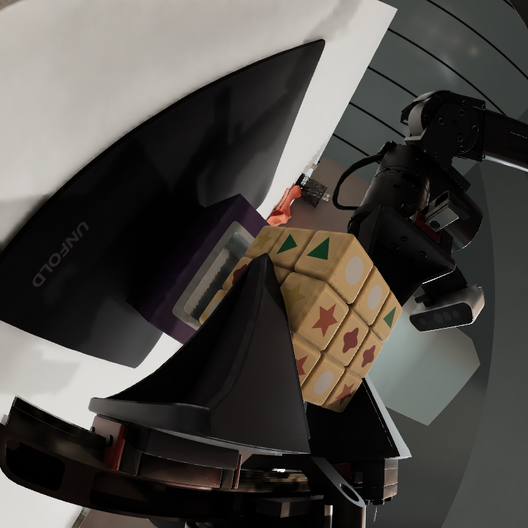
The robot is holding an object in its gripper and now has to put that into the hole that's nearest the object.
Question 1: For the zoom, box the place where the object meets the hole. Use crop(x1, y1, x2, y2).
crop(90, 130, 400, 440)
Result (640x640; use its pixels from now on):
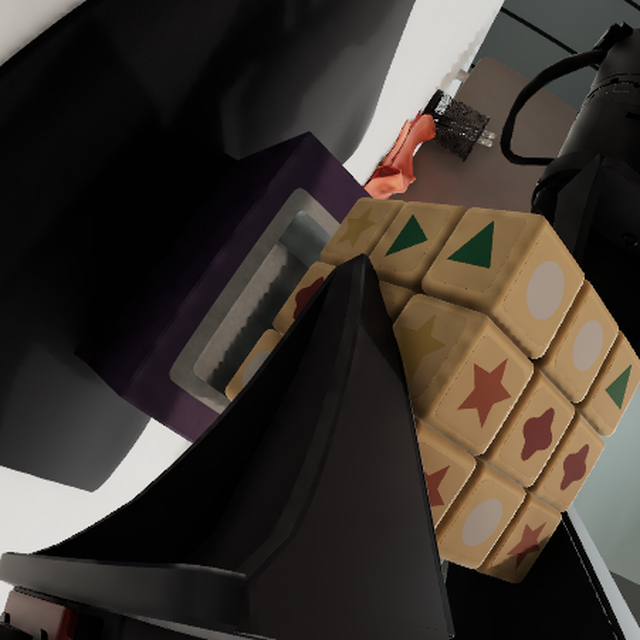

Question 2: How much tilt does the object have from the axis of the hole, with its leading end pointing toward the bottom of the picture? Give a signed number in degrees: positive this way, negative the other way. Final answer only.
-10

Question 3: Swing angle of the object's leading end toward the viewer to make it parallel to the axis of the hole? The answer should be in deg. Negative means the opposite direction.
2

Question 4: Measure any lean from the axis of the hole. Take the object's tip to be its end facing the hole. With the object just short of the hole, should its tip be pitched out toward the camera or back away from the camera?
Out toward the camera
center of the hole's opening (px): [316, 342]

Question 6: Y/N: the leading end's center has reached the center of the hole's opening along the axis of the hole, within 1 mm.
no
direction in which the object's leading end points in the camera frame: [-0.52, -0.17, 0.84]
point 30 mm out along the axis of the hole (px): [375, 353]

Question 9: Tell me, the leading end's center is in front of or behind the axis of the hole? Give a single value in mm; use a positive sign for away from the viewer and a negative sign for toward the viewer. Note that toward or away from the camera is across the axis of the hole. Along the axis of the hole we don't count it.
-4.8
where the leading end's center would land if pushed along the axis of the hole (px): [303, 338]
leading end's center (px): [367, 350]
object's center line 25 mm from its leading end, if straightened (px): [435, 362]
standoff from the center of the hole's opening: 32.4 mm

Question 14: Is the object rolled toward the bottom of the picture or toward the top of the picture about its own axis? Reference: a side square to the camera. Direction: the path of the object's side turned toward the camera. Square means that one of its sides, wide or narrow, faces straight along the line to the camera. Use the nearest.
up

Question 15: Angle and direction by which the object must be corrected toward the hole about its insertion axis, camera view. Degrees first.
3° clockwise

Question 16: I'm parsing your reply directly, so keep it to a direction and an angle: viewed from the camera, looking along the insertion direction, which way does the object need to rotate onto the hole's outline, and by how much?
clockwise 3°
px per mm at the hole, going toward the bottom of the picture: 3.2
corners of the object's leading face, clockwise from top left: [358, 194], [481, 316], [375, 479], [220, 390]
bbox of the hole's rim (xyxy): [189, 207, 415, 465]
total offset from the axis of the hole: 4.8 mm
